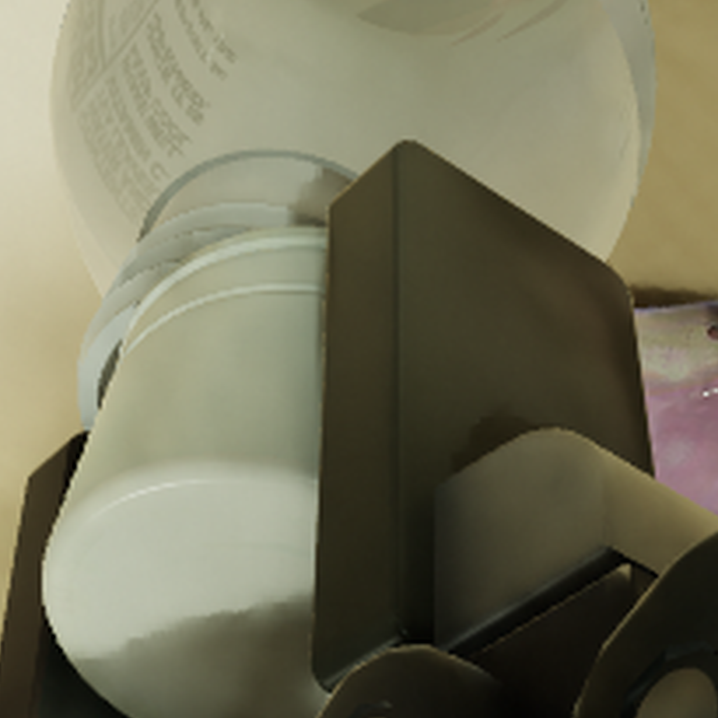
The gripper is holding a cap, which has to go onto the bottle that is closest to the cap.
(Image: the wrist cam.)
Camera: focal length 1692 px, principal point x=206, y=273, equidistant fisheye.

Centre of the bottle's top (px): x=230, y=422
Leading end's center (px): x=335, y=402
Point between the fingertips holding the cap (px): x=313, y=375
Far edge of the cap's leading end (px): x=282, y=540
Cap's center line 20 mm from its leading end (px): x=280, y=605
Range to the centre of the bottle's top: 13.3 cm
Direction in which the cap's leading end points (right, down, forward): [0.23, -0.60, 0.76]
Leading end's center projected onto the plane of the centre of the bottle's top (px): x=346, y=365
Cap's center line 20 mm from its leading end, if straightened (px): x=281, y=580
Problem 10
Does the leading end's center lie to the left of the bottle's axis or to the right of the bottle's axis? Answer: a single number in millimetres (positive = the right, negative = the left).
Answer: +7.0
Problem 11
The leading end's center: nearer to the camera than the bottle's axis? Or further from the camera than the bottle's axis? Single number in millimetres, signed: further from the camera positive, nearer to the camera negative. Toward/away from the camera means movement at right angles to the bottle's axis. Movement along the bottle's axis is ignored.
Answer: -8.7
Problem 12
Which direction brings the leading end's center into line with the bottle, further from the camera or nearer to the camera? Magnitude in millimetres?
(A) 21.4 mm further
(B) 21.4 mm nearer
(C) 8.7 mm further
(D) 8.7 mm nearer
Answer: C
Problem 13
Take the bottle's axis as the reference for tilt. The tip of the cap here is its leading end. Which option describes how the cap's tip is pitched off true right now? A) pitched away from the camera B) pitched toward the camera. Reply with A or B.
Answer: B
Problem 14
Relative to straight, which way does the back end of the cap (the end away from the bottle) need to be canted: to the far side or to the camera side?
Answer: Camera side
